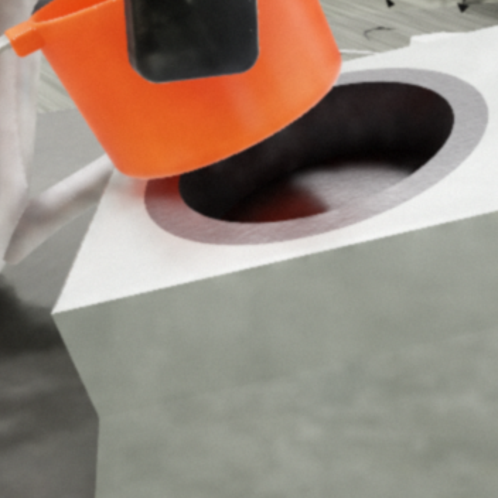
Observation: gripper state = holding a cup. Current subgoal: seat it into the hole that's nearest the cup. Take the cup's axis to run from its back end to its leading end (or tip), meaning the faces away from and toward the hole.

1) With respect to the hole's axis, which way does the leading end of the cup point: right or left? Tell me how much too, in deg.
8° right
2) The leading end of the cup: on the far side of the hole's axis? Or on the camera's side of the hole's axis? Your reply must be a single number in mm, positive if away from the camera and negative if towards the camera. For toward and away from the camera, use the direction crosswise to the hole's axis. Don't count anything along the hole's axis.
13
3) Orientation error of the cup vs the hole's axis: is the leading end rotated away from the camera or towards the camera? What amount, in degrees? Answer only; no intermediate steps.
6° towards
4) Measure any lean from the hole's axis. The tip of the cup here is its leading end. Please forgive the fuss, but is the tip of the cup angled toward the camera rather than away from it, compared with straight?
Yes
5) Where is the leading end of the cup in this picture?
(234, 118)
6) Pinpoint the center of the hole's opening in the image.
(316, 144)
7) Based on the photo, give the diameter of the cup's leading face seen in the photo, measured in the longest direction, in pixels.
245
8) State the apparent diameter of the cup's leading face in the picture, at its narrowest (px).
65
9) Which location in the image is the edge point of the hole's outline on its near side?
(341, 207)
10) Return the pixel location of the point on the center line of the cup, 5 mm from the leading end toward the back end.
(223, 97)
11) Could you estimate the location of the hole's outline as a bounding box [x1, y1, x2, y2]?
[179, 81, 453, 222]
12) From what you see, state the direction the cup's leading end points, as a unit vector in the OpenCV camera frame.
[0.38, 0.86, 0.34]
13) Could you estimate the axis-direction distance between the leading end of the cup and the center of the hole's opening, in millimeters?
5
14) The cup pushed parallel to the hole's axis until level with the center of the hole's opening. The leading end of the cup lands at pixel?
(242, 141)
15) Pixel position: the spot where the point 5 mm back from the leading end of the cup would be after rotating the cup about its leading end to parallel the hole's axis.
(227, 97)
